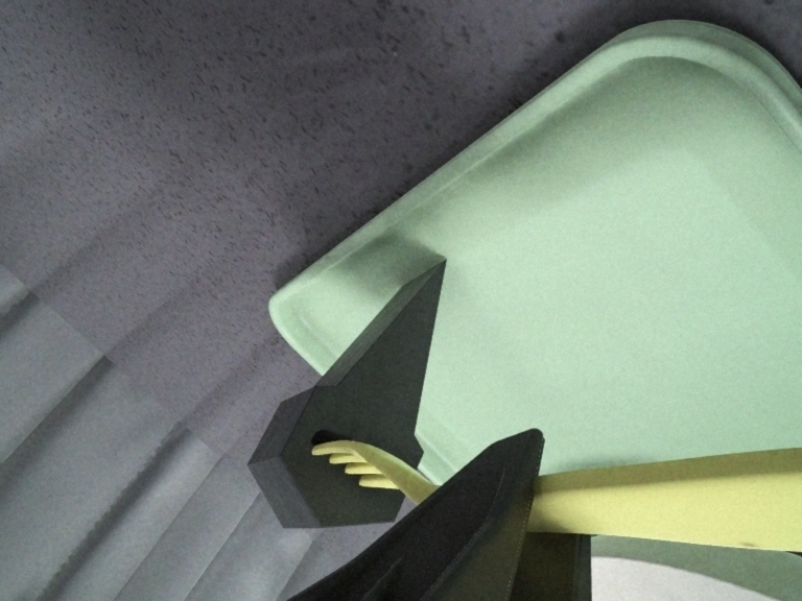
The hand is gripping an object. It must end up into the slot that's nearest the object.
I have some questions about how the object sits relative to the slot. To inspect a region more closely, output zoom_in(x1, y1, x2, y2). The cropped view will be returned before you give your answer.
zoom_in(260, 310, 540, 590)
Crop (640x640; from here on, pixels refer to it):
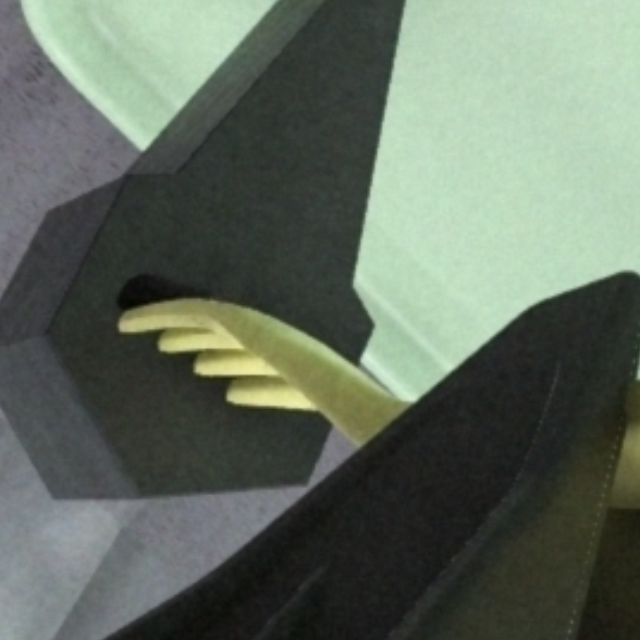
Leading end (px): (180, 354)
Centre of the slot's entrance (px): (219, 329)
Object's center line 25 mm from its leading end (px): (291, 349)
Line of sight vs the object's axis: 31°
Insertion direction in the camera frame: [-0.45, 0.26, 0.85]
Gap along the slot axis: 2.3 mm
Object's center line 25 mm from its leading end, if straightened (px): (263, 338)
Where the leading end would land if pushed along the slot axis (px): (174, 355)
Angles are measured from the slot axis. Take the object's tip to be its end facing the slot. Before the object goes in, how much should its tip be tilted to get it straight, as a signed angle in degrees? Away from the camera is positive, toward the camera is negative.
+8°
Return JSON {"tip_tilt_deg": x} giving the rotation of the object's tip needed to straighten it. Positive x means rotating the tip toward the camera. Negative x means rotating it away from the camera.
{"tip_tilt_deg": -8}
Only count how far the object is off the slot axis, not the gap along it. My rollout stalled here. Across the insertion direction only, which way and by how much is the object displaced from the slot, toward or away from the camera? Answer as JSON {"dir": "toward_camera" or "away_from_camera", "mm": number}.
{"dir": "toward_camera", "mm": 6.9}
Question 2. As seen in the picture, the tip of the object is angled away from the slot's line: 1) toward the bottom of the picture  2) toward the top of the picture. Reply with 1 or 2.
2
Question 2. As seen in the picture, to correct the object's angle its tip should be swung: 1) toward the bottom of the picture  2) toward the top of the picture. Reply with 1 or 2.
1
